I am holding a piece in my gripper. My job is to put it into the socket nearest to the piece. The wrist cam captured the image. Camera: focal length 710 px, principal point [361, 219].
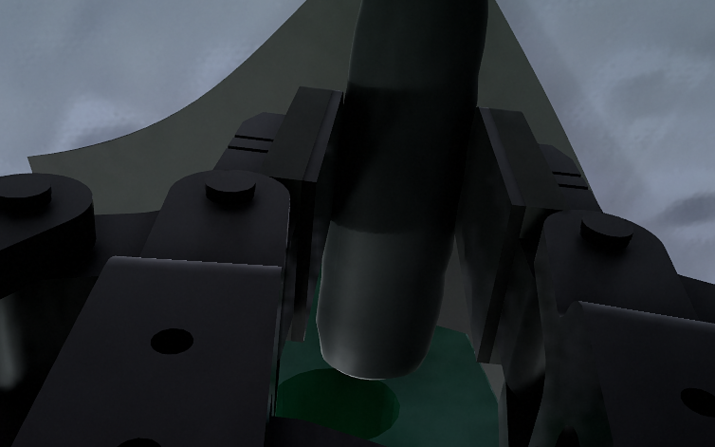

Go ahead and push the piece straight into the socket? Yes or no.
No. Swing the piece's rear end 3 deg to the left and 4 deg nearer to the camera, pivoting on its leading end. Shift the piece 5.8 mm to the left. Then push it straight in.

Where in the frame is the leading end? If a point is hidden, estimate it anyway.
[368, 368]

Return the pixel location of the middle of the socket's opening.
[334, 403]

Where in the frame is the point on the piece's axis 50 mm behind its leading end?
[412, 115]

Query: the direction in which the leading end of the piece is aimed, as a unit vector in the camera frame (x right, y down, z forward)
[-0.13, 0.89, 0.43]

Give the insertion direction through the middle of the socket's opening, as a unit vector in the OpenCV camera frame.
[-0.07, 0.86, 0.50]

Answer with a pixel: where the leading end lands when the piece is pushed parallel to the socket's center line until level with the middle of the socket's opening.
[363, 409]
